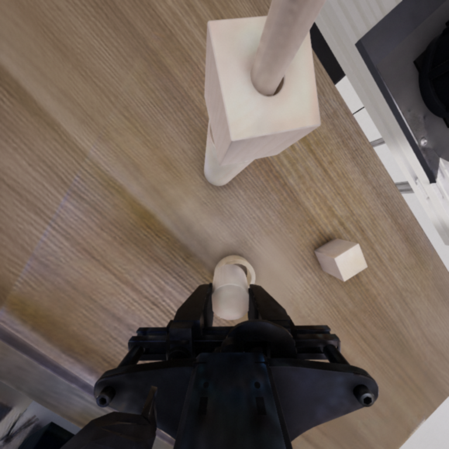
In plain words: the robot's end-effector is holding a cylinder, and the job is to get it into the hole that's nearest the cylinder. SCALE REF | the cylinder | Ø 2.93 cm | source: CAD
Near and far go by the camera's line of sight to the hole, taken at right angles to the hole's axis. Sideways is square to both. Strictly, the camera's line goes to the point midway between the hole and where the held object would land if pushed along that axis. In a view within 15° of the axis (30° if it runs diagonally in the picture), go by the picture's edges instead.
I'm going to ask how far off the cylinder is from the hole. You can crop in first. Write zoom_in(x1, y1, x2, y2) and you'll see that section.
zoom_in(170, 230, 270, 330)
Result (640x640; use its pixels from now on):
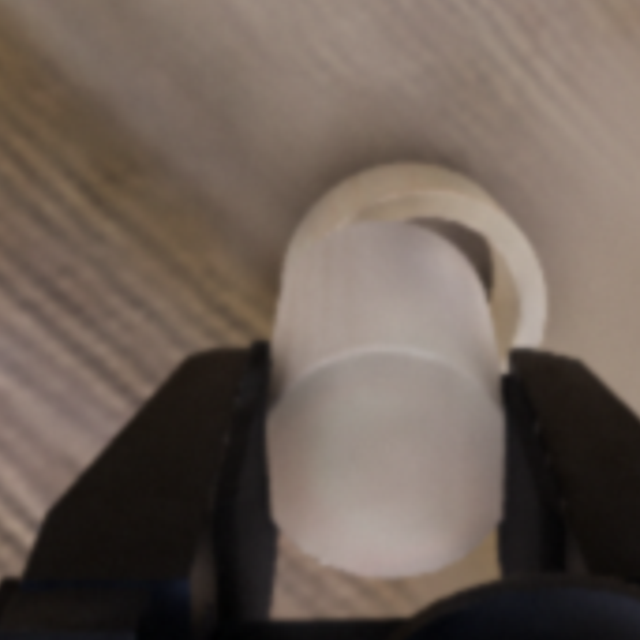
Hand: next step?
Tilt the cylinder's back end 11° right, pivoting on its leading end. Shift the cylinder 5.1 mm right and 12.1 mm to the far side. Then push it straight in.
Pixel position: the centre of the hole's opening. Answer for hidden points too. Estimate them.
[420, 317]
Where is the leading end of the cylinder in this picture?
[382, 317]
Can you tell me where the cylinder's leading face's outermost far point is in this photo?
[423, 403]
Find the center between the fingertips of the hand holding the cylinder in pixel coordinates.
[386, 438]
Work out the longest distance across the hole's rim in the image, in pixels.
208
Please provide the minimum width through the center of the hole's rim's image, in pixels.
191
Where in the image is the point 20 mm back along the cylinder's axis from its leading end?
[384, 406]
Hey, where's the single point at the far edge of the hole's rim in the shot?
[460, 404]
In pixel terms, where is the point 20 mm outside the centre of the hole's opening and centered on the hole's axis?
[452, 382]
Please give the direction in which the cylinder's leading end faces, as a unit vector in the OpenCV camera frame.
[0.02, -0.20, 0.98]
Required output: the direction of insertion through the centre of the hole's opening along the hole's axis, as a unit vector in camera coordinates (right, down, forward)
[-0.15, -0.11, 0.98]
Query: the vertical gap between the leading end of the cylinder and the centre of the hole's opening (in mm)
17.6
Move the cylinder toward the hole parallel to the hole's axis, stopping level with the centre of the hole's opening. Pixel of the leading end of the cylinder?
[361, 266]
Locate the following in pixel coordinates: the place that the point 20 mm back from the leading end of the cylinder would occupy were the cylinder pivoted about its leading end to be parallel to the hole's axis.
[413, 391]
